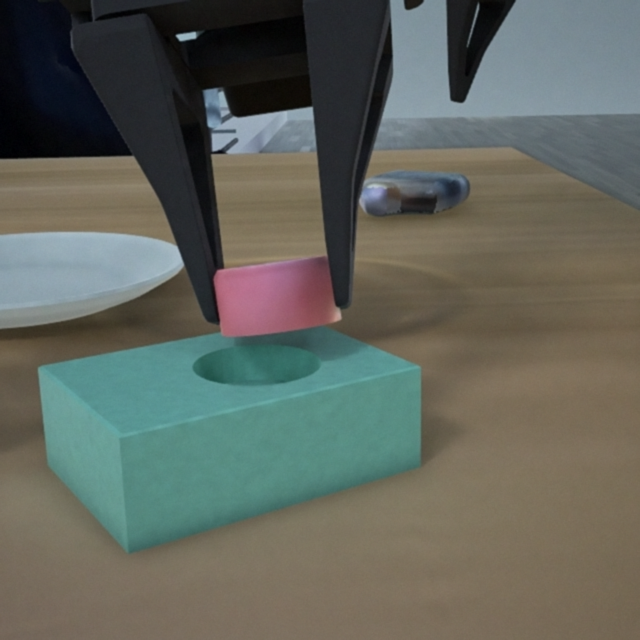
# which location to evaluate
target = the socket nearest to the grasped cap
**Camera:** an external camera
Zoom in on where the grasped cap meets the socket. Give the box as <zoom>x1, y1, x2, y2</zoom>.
<zoom>140, 160, 450, 470</zoom>
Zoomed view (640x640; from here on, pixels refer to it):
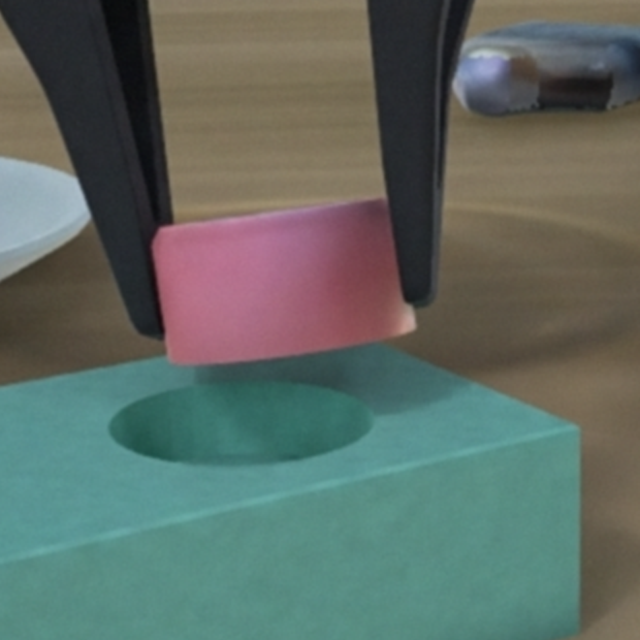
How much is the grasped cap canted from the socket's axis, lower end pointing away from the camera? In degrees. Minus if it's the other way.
-11.3
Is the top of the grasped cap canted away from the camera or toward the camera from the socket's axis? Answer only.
Away
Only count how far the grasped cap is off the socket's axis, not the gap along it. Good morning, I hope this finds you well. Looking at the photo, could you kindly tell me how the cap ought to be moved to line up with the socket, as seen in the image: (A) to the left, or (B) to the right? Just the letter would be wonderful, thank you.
A
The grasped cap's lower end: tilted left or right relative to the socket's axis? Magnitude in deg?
Right, 5.9°
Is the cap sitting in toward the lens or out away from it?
out
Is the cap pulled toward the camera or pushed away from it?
pushed
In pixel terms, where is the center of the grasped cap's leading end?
(292, 343)
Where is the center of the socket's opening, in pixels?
(241, 420)
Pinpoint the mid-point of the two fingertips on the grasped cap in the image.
(288, 322)
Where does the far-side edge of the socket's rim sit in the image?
(242, 381)
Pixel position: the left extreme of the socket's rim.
(105, 426)
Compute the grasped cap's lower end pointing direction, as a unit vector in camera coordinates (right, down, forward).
[0.14, 0.99, 0.08]
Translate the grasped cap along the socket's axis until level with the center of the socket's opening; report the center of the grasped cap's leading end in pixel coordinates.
(294, 404)
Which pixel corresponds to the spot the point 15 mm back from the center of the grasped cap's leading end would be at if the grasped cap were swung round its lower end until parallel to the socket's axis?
(288, 230)
